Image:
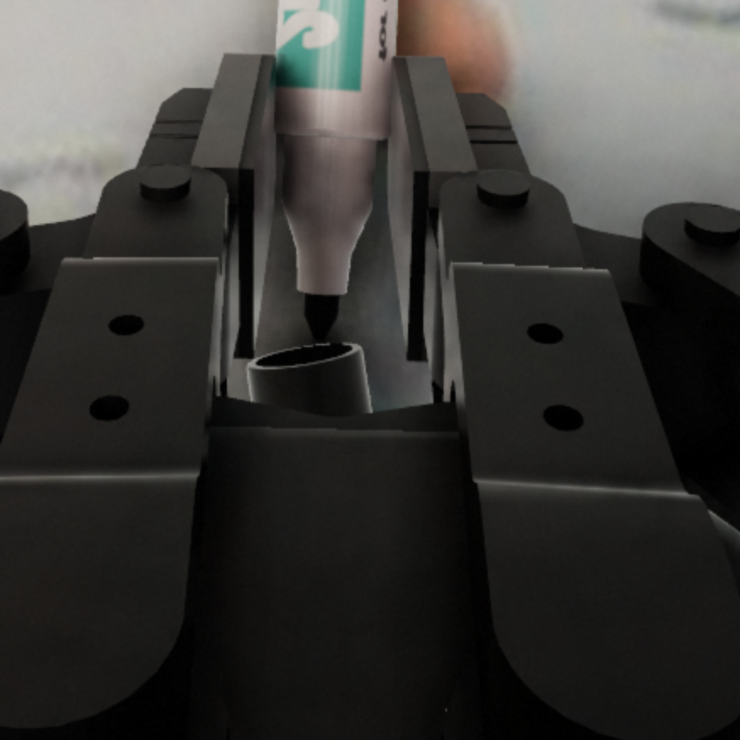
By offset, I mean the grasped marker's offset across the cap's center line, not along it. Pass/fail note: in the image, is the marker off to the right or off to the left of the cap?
Off to the right
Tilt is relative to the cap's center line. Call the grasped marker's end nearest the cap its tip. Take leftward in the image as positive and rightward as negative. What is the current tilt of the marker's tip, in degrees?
12°
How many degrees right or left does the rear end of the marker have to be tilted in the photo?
12° left.
